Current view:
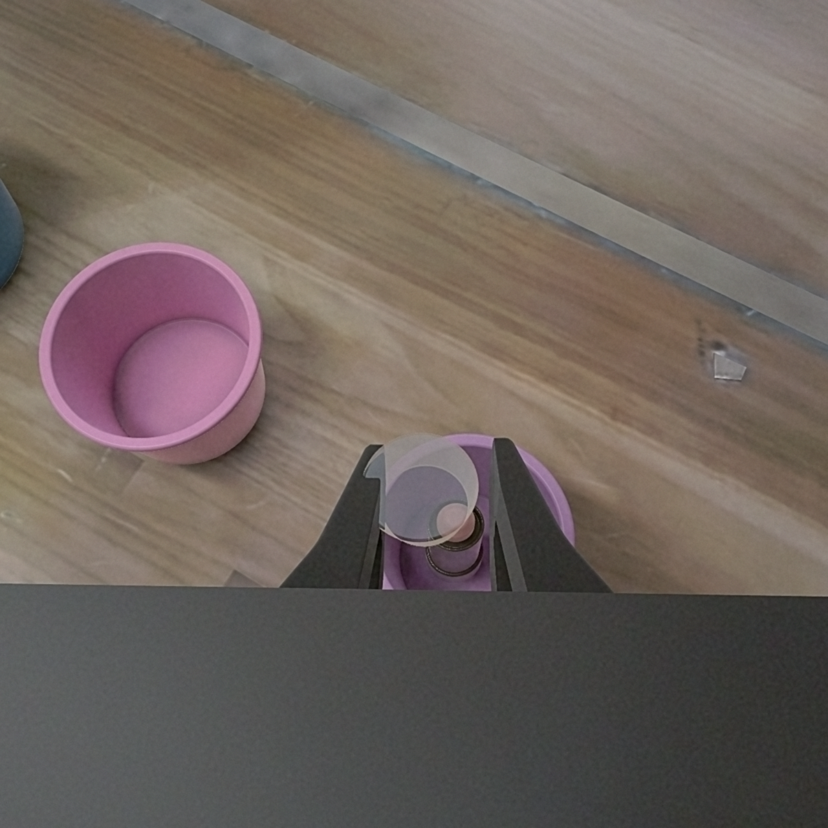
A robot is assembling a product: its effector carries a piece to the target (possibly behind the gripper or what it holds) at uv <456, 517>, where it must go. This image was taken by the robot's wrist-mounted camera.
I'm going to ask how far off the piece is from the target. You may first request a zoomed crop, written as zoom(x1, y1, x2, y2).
zoom(360, 450, 500, 590)
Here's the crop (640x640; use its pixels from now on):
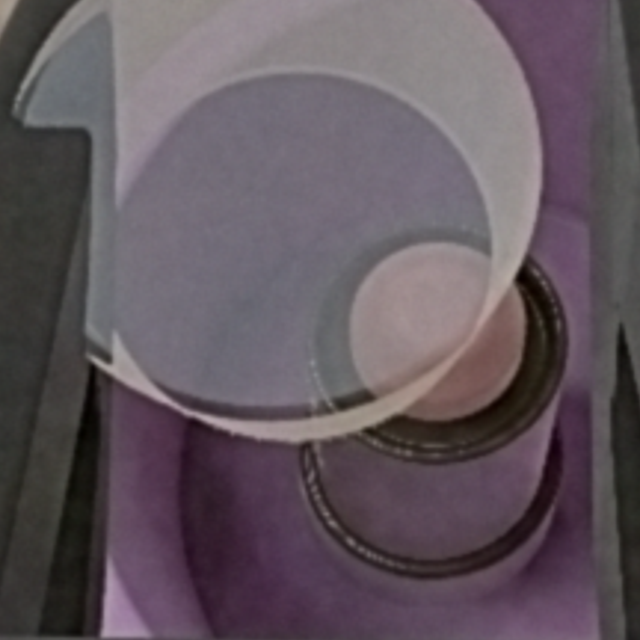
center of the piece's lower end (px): (296, 255)
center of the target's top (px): (438, 308)
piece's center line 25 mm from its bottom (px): (295, 222)
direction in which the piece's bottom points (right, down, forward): [0.01, 0.16, 0.99]
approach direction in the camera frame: [0.02, 0.31, 0.95]
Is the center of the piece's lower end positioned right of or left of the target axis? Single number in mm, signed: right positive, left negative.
-8
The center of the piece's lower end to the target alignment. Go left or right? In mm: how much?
8 mm right
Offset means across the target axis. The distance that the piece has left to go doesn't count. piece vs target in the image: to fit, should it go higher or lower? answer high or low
high
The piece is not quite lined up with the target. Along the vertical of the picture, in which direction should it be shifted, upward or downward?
Upward
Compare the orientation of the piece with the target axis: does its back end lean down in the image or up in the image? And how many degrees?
9° down
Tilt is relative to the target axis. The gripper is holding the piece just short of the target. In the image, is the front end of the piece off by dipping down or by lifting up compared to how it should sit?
up
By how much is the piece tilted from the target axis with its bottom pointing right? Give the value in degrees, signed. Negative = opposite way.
0
